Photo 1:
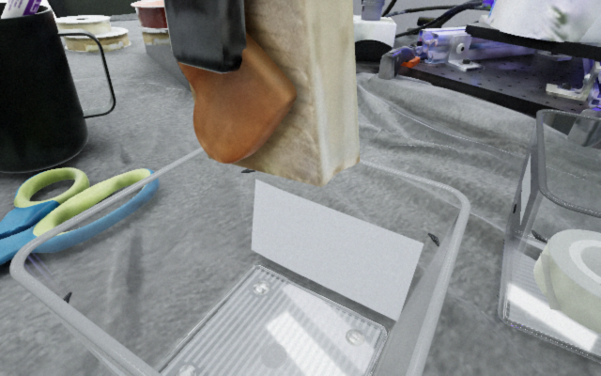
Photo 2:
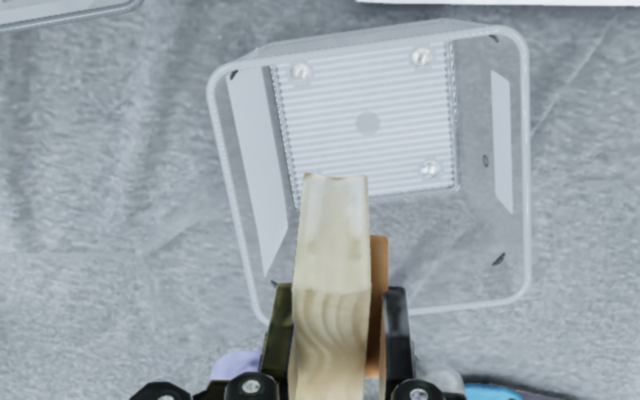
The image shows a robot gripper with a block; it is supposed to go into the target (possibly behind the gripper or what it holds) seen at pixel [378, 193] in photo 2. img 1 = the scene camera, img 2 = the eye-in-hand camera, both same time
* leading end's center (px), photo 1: [278, 160]
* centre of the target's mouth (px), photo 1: [271, 221]
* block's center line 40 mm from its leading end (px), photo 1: [257, 25]
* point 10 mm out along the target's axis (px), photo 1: [270, 193]
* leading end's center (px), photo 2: [333, 235]
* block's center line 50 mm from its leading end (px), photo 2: [328, 355]
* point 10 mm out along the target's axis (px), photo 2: [380, 206]
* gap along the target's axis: 10.0 mm
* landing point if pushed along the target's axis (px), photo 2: [333, 221]
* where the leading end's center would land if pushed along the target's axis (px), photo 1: [278, 186]
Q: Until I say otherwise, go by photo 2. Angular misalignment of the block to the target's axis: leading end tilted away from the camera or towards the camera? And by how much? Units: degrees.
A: towards, 11.8°
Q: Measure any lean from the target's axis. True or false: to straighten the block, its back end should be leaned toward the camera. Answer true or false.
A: true
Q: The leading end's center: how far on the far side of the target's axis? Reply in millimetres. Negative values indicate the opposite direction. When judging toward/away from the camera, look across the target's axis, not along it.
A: +9.1
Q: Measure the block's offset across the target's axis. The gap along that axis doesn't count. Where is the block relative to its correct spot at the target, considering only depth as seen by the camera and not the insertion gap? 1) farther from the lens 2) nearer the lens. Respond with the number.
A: 1
